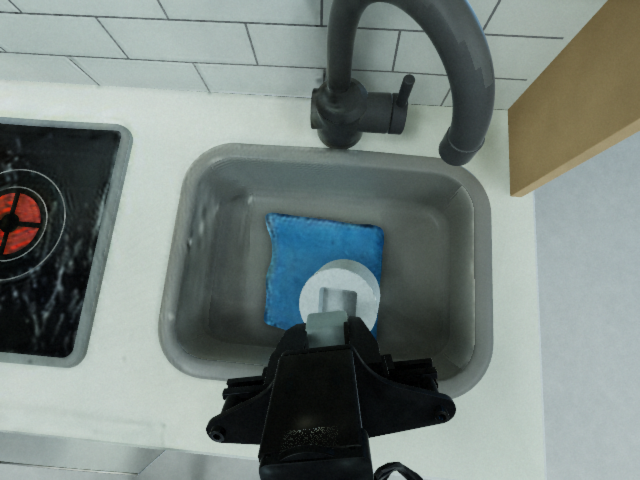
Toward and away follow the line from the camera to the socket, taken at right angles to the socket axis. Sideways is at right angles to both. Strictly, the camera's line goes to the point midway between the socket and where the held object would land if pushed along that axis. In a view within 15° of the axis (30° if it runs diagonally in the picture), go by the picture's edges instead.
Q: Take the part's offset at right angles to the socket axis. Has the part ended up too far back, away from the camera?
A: Yes

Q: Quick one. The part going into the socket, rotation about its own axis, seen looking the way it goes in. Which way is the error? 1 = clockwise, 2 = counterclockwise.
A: 2

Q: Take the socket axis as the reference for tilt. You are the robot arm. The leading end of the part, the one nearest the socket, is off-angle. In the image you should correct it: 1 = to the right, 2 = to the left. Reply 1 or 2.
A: 1

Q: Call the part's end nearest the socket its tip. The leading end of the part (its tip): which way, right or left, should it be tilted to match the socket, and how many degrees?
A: Right, 11°

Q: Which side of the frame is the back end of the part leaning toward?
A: Right

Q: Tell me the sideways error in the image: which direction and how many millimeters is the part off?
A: Right, 2 mm

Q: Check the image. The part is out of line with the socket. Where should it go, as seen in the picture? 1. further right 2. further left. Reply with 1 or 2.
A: 2

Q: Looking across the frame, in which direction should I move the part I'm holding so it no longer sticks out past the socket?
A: To the left.
